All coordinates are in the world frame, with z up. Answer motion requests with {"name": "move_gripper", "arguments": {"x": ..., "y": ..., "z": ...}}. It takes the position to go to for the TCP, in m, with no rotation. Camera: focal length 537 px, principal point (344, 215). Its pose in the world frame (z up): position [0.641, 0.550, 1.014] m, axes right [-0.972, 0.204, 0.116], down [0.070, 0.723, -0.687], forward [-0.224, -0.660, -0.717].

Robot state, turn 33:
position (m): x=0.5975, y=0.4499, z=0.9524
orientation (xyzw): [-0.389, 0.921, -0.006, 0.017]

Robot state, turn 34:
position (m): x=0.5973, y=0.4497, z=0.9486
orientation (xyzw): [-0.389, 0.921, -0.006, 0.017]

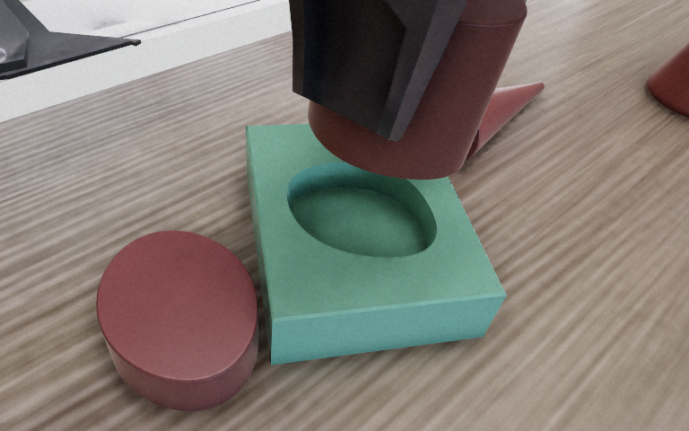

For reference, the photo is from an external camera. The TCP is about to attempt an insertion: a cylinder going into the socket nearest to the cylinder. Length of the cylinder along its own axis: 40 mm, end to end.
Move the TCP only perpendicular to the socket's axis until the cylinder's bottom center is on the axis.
{"name": "move_gripper", "arguments": {"x": 0.6015, "y": 0.4545, "z": 0.9486}}
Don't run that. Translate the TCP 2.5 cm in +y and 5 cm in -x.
{"name": "move_gripper", "arguments": {"x": 0.5473, "y": 0.4747, "z": 0.9486}}
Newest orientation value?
[-0.389, 0.921, -0.006, 0.017]
